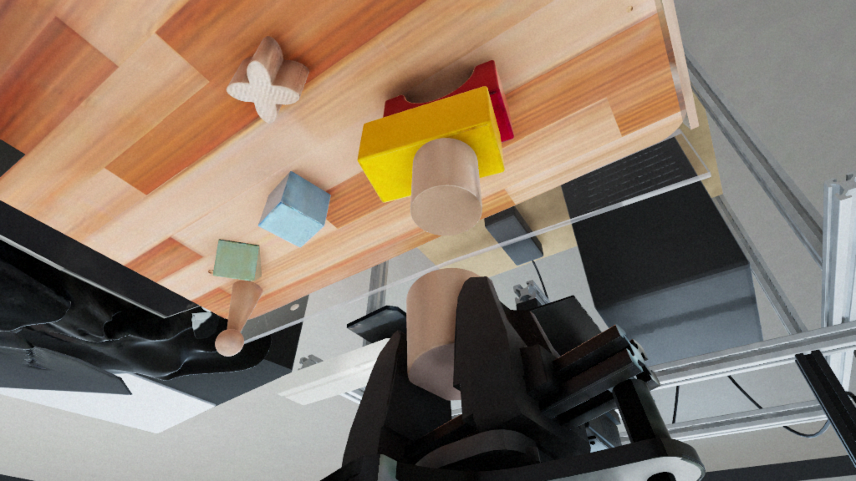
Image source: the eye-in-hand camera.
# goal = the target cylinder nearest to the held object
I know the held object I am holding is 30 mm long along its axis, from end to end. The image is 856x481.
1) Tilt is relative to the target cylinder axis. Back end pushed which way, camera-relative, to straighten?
Away from the camera.

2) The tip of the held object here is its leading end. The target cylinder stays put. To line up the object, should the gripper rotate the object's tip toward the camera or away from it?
Rotate the tip 10° toward the camera.

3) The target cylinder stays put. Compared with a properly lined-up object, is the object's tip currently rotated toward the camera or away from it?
The tip is rotated 10° away from the camera.

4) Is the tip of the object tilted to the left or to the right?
The tip is tilted to the left.

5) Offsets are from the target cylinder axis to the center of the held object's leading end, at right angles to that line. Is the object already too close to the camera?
No

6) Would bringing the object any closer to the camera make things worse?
No
